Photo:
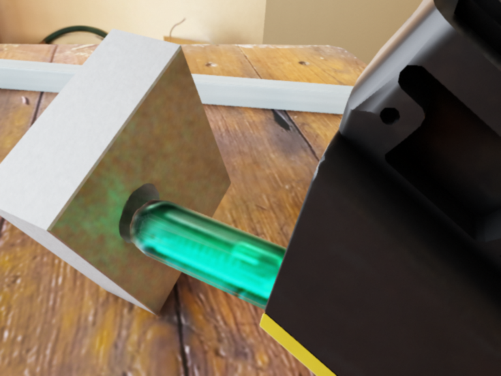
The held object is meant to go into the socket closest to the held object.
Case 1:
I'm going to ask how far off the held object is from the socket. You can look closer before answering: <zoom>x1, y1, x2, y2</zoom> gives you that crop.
<zoom>10, 50, 320, 360</zoom>
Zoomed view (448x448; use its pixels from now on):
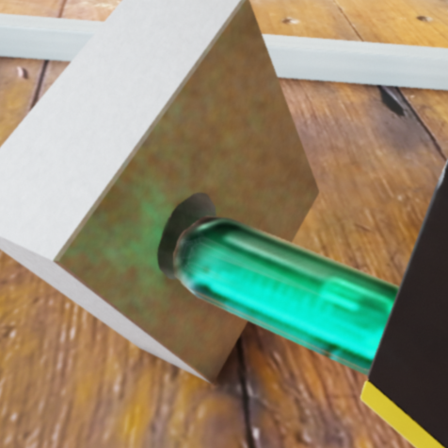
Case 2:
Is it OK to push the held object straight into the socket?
No. Move the held object 2.1 mm toward the top of the picture and 5.8 mm further from the camera. Then guide it straight in.
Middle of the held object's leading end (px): (186, 244)
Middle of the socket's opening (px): (188, 236)
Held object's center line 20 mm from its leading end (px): (262, 278)
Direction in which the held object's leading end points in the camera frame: [-0.89, -0.33, 0.31]
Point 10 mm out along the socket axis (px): (223, 250)
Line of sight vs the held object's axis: 60°
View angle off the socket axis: 58°
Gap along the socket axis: 3.9 mm
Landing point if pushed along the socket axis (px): (172, 239)
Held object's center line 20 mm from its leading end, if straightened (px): (261, 276)
